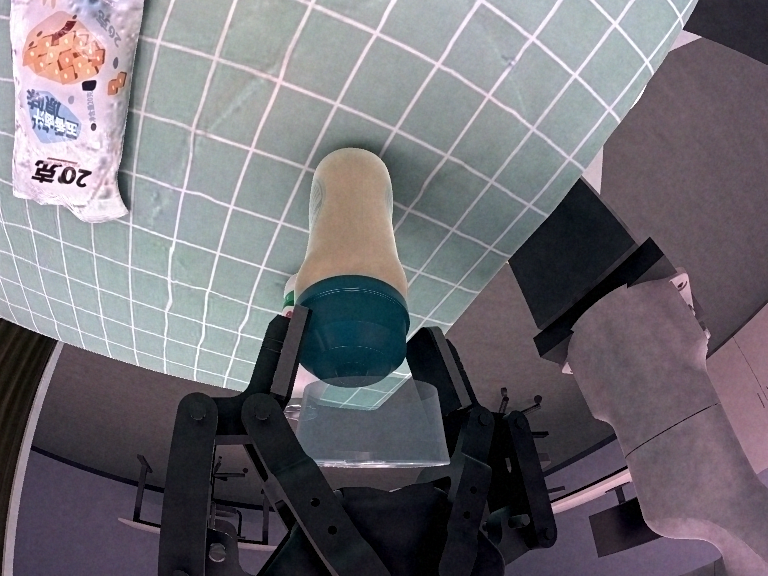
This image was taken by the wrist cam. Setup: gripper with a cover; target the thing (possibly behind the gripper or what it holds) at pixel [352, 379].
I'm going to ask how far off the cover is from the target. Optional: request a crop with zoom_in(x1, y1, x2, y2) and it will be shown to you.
zoom_in(250, 250, 480, 480)
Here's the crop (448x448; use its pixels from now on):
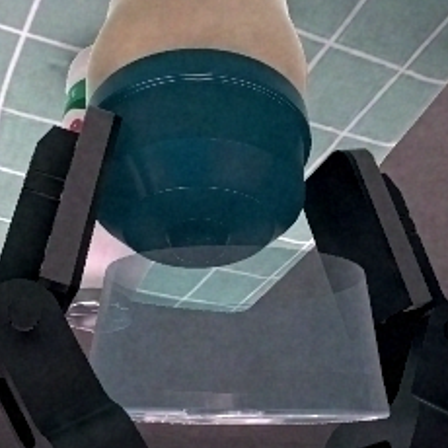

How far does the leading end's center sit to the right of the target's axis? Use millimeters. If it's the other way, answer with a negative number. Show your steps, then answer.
Leading end at (234, 279), target at (199, 251)
Gap along the axis ≈ 6.4 mm
Pushed straight on, it lands at (233, 250)
Its miss has a component of 33.7 px to the right
Scale that way ≈ 5.28 px/mm
Offset = 33.7 / 5.28 = 6.4 mm
Answer: +6.4

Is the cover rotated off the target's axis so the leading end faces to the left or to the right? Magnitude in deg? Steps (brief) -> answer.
Leading end at (234, 279)
20 mm back along its center line: (234, 386)
If it were straight, that would be at (241, 380)
The difference has a component of 7.3 px to the left
At about 5.76 px/mm, that's 7.3 / 5.76 = 1.3 mm
Its back end leans asin(1.3 / 20) = 4° that way, so its leading end points to the right
Answer: right, 4 degrees

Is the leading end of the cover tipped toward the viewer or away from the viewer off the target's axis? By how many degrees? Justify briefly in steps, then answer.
If it were straight, the cover would be seen about 62° from end-on
It's seen about 77° from end-on
Its back end leans 77 - 62 = 15° away from the viewer, so its leading end points toward the viewer
Answer: toward, 15 degrees

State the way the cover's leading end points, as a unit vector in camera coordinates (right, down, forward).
[-0.01, -0.87, 0.49]

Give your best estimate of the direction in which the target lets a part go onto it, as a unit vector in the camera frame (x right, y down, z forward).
[-0.08, -0.71, 0.70]

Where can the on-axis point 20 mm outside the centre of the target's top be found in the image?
(203, 348)

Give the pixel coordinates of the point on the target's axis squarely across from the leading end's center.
(200, 281)
